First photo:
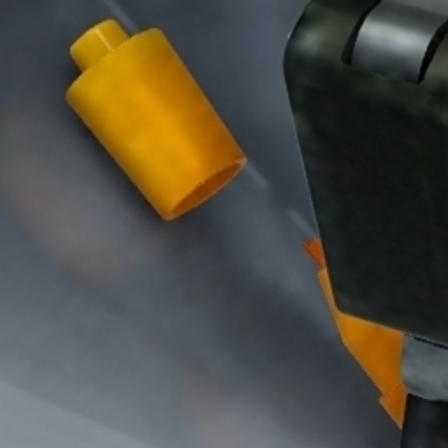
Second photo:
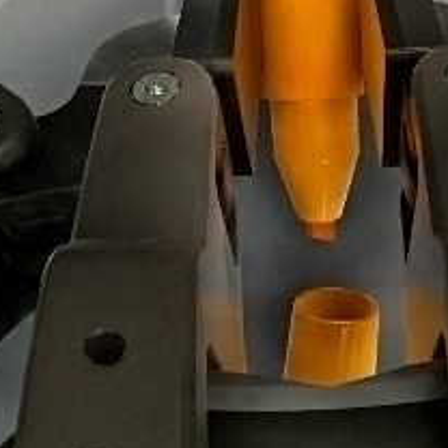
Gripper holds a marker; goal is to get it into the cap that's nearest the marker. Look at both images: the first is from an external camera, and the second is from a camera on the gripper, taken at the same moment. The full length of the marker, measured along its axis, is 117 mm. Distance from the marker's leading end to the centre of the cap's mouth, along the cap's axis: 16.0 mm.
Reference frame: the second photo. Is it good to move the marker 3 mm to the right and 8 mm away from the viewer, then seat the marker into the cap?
Not yet. Tilt the marker's rear end 7.4° to the right, pivoting on its leading end. Then make that move, and push it straight in.
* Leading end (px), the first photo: (311, 237)
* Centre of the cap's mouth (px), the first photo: (205, 189)
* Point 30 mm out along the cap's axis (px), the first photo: (320, 344)
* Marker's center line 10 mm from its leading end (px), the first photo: (352, 287)
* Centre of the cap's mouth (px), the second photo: (336, 304)
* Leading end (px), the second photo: (324, 243)
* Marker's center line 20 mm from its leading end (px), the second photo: (318, 131)
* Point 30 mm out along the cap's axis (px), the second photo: (350, 157)
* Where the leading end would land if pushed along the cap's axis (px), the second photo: (317, 322)
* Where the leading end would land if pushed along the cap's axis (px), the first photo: (250, 154)
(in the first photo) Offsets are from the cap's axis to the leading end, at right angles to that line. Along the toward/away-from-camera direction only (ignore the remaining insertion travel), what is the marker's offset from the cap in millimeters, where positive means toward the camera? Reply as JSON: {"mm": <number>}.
{"mm": 2}
